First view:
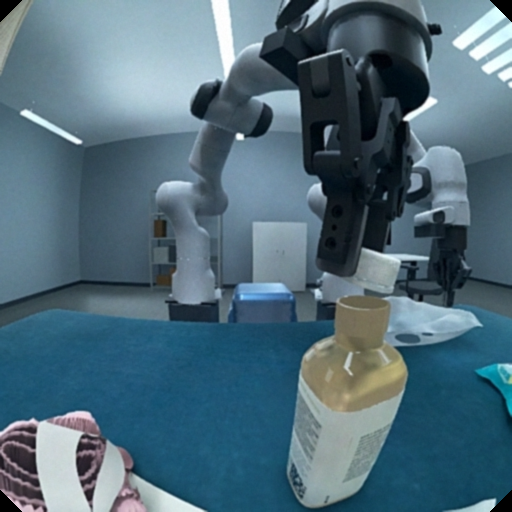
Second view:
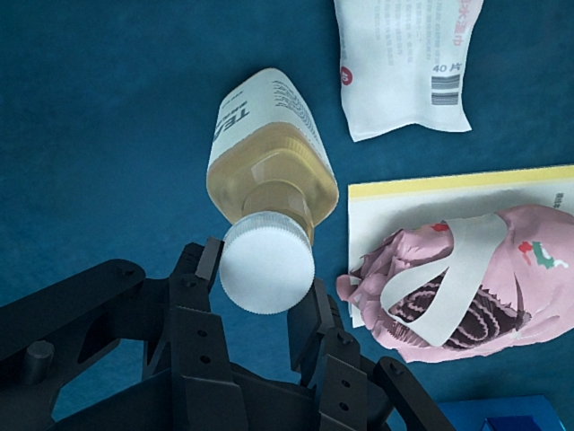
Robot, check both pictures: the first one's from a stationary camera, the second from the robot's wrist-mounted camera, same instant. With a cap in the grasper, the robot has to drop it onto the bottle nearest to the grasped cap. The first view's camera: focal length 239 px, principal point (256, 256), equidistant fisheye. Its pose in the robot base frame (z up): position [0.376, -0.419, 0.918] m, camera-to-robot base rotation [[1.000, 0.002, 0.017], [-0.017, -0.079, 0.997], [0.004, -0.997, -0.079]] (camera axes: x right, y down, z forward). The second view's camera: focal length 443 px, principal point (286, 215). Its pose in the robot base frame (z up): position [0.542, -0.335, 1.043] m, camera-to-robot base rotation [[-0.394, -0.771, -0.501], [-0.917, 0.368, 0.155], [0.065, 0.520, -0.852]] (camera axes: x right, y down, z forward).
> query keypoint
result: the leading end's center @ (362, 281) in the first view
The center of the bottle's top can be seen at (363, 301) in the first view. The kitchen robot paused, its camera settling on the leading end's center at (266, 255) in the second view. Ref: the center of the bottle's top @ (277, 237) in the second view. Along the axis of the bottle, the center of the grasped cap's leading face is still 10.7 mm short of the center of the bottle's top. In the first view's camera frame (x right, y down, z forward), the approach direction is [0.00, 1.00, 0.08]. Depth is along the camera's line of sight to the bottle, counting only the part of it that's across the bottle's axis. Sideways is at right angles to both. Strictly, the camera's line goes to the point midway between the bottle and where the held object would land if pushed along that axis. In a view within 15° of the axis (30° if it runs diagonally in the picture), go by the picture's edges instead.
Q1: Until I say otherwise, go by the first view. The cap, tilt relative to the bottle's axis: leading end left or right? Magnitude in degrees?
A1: Left, 15°

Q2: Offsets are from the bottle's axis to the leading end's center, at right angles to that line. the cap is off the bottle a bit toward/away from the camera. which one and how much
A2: away, 5.3 mm

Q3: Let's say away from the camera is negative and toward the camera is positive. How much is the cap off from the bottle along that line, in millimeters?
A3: -5.3 mm

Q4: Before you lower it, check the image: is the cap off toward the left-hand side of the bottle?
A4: Yes

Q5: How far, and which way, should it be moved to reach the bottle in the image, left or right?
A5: 1.6 mm right
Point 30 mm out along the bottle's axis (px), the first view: (366, 248)
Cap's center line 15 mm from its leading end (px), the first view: (370, 257)
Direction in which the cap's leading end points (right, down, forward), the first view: [-0.25, 0.95, 0.18]
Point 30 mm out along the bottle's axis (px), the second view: (281, 282)
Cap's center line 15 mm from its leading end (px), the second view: (266, 269)
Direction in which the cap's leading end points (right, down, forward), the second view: [-0.06, -0.28, 0.96]
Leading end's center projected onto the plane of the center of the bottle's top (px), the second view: (265, 240)
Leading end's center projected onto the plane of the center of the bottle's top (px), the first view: (361, 299)
